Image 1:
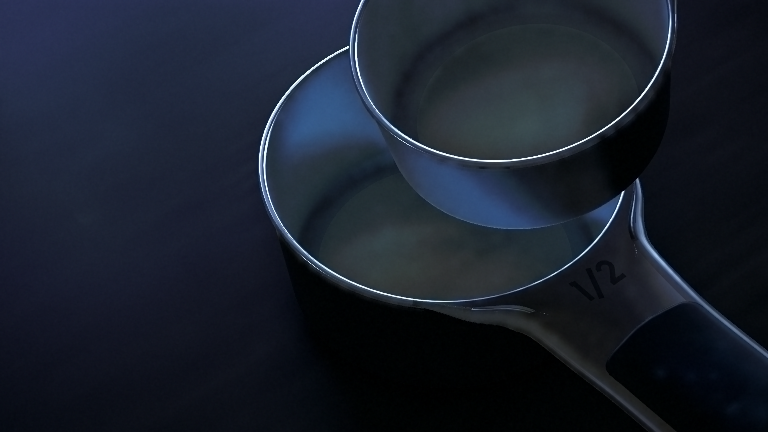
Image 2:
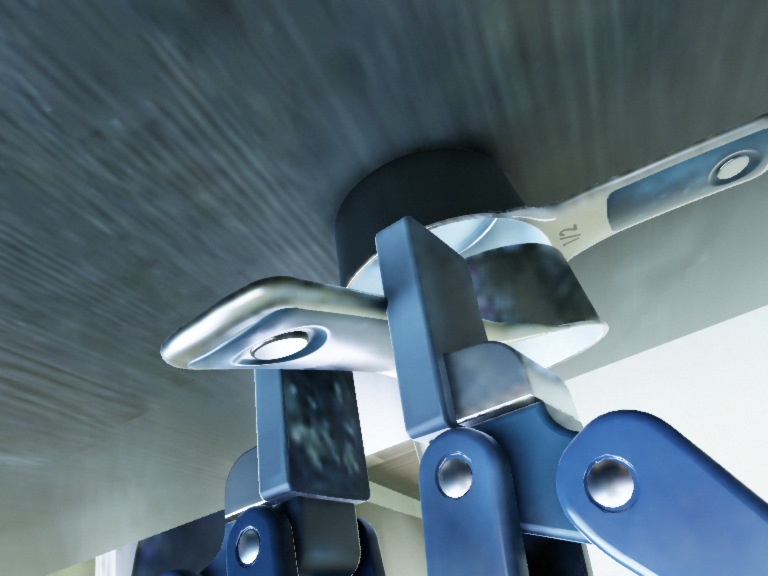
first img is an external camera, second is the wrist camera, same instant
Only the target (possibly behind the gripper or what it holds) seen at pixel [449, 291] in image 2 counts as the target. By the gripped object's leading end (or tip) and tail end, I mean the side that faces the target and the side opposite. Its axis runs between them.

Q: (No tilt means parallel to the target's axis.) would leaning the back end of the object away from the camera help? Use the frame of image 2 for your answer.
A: no
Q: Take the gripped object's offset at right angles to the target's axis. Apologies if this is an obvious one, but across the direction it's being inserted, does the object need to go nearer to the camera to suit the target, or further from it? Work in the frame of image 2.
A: further
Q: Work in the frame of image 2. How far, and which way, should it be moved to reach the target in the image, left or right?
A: 7 mm left
